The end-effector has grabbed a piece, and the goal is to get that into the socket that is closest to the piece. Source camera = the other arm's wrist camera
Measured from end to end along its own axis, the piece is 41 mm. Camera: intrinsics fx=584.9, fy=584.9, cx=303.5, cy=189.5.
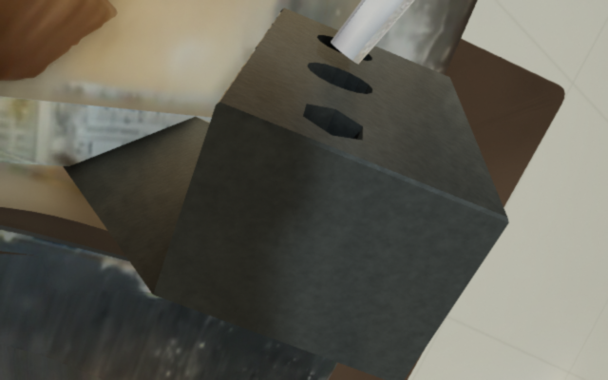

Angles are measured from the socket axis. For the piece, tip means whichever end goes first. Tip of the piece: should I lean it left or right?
Right.

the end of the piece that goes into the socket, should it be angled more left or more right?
right

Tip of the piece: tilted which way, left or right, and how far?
16° to the left

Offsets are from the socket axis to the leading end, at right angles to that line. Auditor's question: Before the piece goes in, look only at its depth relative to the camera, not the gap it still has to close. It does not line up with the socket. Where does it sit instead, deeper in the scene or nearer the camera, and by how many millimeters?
Deeper in the scene, 2 mm

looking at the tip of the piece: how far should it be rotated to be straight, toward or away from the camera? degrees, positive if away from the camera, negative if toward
+5°

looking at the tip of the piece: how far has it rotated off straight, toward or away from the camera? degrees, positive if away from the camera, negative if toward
-5°

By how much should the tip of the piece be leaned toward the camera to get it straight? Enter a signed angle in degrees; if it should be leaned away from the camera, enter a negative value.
-5°

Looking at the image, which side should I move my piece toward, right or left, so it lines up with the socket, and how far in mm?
Right, 1 mm

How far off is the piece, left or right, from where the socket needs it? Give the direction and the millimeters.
1 mm left
